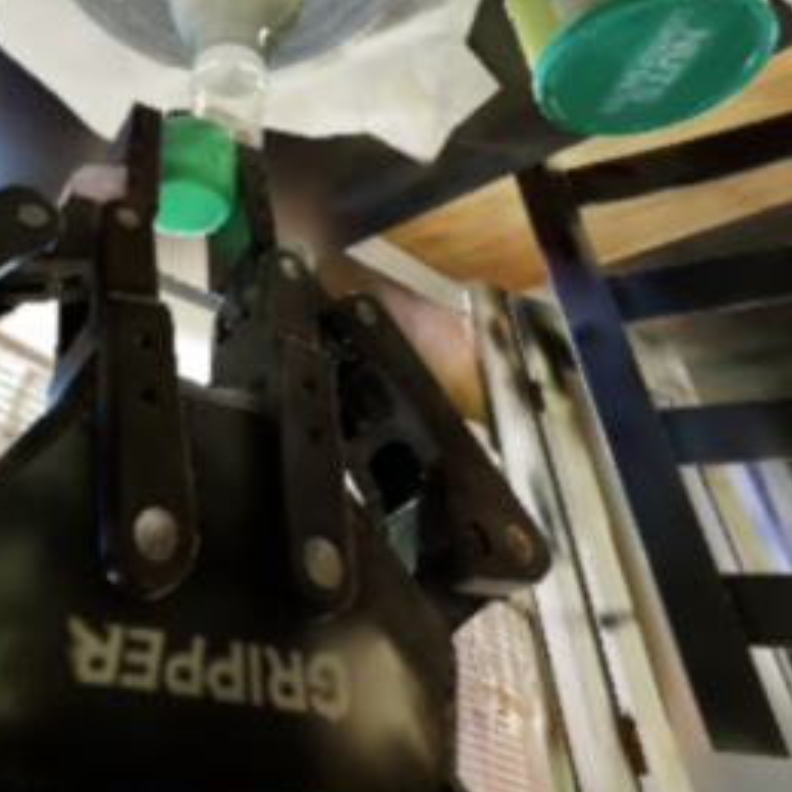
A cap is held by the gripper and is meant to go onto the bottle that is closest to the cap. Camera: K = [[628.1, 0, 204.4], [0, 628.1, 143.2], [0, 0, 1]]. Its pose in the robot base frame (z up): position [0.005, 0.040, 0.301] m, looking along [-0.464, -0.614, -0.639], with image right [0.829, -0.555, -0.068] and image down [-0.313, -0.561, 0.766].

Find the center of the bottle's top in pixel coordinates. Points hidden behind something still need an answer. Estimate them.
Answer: (224, 145)
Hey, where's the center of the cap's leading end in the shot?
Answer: (188, 146)
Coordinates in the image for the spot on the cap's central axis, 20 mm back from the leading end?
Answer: (182, 207)
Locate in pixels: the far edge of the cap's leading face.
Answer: (187, 174)
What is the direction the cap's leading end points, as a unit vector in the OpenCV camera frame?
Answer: [0.07, -0.77, 0.64]
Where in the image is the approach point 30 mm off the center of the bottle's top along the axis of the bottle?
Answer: (219, 238)
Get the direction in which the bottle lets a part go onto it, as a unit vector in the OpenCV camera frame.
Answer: [0.07, -0.77, 0.64]
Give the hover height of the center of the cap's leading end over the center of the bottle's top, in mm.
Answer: 5 mm
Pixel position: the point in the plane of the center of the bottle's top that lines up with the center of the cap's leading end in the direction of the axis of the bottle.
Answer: (190, 133)
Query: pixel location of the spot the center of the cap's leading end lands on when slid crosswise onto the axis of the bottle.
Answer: (224, 158)
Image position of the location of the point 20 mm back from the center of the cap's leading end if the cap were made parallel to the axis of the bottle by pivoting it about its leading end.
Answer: (182, 207)
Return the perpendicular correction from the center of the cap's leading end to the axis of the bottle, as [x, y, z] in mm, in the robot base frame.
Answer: [5.5, -9.2, 0.0]
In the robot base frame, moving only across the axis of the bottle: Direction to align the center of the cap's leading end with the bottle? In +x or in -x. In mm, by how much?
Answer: +x, 5 mm
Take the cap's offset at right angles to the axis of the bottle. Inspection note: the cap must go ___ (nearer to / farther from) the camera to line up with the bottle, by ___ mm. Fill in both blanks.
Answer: Farther from, 4 mm
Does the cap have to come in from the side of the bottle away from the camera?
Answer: No
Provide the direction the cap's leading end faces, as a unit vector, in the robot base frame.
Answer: [0.00, 0.00, -1.00]
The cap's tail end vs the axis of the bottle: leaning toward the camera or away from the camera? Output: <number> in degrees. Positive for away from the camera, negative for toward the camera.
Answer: 0
